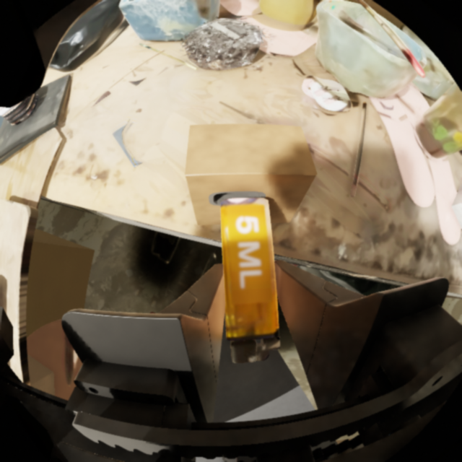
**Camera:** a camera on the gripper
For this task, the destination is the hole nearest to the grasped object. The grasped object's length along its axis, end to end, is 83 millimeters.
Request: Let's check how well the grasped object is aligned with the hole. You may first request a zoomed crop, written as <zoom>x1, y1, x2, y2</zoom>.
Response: <zoom>120, 140, 370, 390</zoom>
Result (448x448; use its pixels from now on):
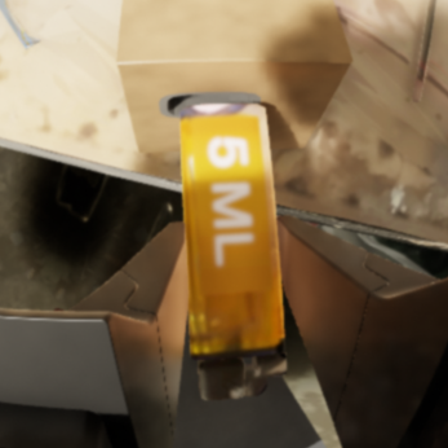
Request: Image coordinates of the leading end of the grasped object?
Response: (222, 110)
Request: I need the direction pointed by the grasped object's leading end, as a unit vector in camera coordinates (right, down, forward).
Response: [-0.05, -0.96, 0.27]
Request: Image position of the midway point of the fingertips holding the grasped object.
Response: (224, 237)
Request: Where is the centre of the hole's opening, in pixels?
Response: (209, 105)
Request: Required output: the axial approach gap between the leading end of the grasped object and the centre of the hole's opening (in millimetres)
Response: 6 mm
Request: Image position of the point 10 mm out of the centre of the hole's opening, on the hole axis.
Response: (211, 132)
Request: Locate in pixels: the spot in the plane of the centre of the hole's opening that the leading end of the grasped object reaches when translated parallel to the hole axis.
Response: (220, 94)
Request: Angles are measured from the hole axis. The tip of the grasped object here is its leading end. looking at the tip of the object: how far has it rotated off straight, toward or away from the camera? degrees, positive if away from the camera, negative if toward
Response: -8°
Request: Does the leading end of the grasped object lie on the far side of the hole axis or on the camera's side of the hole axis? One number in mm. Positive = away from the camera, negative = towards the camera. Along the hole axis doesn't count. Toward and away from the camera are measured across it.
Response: -6
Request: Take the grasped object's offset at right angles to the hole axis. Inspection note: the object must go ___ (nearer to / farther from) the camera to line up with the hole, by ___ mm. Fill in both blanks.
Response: Farther from, 6 mm
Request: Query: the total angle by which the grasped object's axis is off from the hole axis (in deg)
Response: 8°
